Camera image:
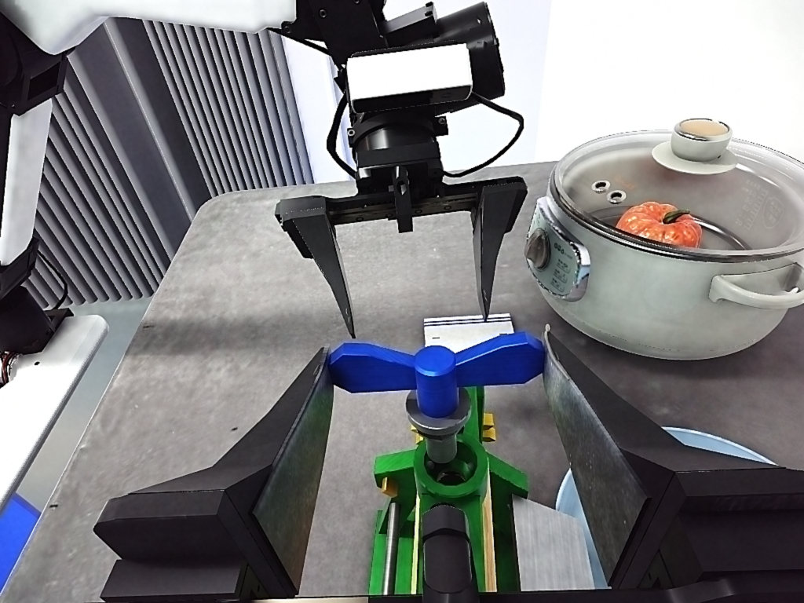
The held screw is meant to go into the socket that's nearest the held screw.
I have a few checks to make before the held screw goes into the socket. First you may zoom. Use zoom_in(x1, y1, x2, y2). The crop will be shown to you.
zoom_in(370, 380, 500, 510)
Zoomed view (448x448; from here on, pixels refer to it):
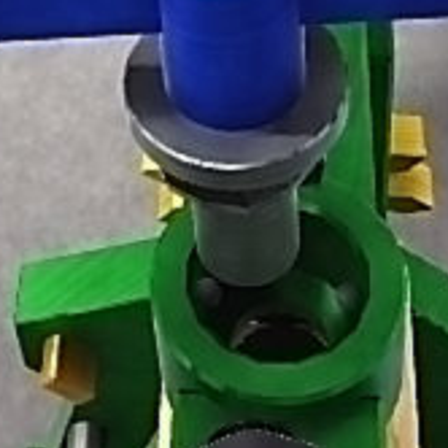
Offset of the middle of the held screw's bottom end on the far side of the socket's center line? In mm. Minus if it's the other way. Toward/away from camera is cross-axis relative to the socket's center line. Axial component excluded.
+2.8
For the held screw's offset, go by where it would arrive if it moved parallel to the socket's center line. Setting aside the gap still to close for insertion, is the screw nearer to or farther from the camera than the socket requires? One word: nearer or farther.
farther
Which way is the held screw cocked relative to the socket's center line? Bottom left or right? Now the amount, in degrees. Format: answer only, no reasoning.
Right, 1.0°
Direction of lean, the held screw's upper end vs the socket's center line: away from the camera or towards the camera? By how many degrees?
Away, 5.1°
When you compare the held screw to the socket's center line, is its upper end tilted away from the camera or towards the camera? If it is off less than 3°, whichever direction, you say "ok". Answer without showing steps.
Away
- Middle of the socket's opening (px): [277, 277]
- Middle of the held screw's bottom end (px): [248, 249]
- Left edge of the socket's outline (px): [189, 278]
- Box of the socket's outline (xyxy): [191, 202, 363, 358]
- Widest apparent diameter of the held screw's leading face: 102 px
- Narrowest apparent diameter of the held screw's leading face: 87 px
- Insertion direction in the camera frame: [0.08, 0.74, 0.66]
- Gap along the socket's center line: 1.3 mm
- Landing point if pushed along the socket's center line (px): [248, 255]
